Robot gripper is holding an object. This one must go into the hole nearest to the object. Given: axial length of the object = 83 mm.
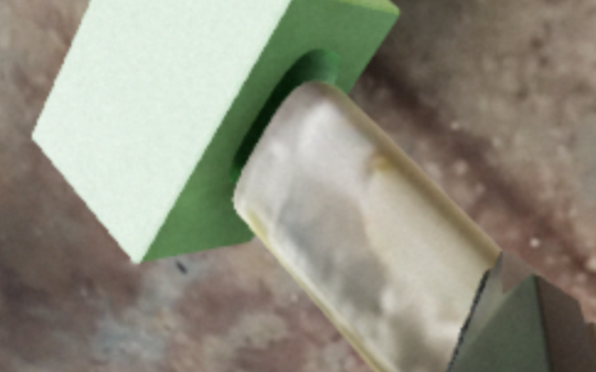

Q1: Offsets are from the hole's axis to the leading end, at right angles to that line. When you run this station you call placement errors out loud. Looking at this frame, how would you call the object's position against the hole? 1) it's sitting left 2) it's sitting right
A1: 1
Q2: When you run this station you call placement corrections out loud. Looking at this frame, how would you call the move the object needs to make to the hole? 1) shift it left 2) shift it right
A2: 2
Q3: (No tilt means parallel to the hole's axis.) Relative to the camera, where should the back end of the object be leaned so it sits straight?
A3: Away from the camera
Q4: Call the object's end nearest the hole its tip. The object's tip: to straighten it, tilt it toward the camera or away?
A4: Toward, by 7°.
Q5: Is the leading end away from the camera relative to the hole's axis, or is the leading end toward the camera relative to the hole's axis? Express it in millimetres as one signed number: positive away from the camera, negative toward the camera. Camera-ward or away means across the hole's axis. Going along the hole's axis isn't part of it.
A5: 0
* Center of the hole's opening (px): [284, 121]
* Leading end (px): [280, 146]
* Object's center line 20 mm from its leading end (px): [366, 236]
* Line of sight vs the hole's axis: 61 deg
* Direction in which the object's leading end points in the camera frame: [-0.65, -0.67, 0.35]
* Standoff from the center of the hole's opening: 2 mm
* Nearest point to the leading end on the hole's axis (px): [295, 132]
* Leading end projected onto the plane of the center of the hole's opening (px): [270, 134]
